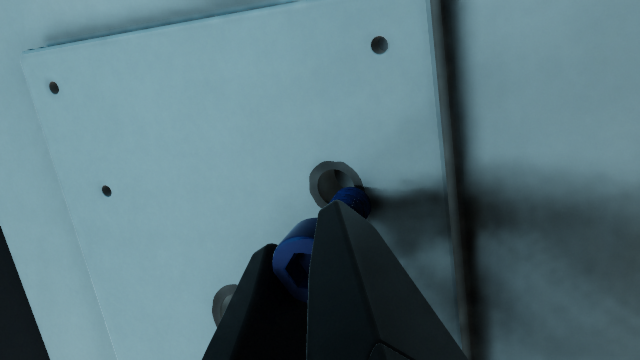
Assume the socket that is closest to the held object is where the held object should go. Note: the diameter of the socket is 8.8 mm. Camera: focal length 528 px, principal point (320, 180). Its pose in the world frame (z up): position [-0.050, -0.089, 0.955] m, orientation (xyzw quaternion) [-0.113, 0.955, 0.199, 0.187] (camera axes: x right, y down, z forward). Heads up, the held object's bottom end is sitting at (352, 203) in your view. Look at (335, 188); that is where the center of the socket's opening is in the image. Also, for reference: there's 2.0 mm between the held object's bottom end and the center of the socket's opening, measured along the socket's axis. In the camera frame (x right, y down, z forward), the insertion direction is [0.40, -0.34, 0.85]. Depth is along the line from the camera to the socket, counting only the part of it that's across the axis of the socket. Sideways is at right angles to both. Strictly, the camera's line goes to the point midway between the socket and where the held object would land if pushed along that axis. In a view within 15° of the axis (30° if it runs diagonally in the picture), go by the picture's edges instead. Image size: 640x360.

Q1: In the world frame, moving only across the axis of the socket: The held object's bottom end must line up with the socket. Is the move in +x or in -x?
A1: +x
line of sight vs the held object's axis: 28°
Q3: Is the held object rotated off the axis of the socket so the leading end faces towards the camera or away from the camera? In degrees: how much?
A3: away, 3°
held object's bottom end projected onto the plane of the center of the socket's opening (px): (355, 200)
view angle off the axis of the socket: 31°
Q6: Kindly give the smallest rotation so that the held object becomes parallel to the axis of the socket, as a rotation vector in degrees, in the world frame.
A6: [-1, 4, 0]
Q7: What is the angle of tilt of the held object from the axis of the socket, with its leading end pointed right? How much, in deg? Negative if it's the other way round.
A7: -3
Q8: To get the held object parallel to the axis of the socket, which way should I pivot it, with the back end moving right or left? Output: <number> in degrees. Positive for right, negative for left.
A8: -3
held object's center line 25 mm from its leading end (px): (312, 259)
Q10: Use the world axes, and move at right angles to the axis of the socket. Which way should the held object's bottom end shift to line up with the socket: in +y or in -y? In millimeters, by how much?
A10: -y, 1.3 mm
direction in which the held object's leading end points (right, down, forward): [0.33, -0.34, 0.88]
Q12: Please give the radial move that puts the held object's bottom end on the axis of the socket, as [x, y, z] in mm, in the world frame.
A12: [4.9, -1.3, 0.0]
